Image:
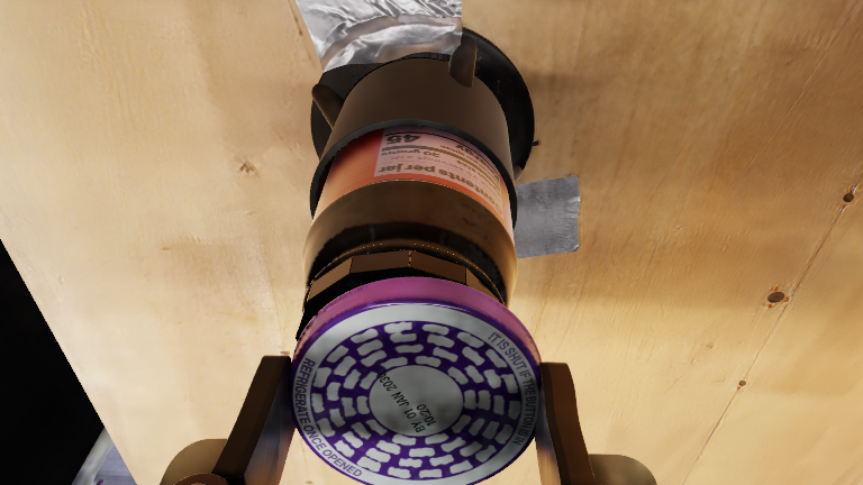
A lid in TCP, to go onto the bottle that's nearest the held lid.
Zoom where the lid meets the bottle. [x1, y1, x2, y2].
[150, 45, 590, 485]
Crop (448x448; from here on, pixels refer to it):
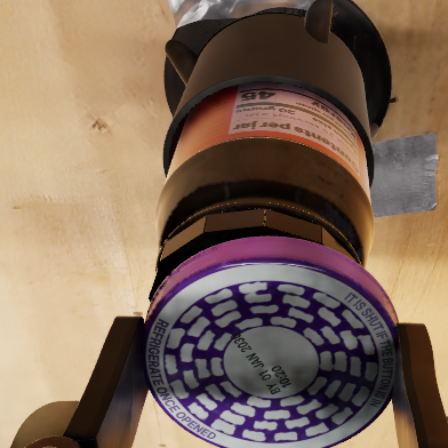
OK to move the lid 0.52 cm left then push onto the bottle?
No. Tilt the lid's back end 10.5 deg away from the camera, pivoting on its leading end. Then make that move, and guide it straight on.
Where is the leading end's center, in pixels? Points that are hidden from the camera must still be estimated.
(272, 344)
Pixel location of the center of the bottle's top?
(256, 307)
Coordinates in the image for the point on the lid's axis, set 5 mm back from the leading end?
(271, 357)
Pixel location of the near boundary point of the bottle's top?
(261, 225)
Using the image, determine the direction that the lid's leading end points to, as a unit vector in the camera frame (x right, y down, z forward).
[0.02, -0.45, 0.89]
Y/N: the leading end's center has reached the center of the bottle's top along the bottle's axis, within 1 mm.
no
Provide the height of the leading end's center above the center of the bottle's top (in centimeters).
1.28 cm
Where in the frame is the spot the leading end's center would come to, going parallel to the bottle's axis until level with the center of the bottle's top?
(274, 307)
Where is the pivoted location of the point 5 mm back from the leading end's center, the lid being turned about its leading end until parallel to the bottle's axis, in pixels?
(271, 360)
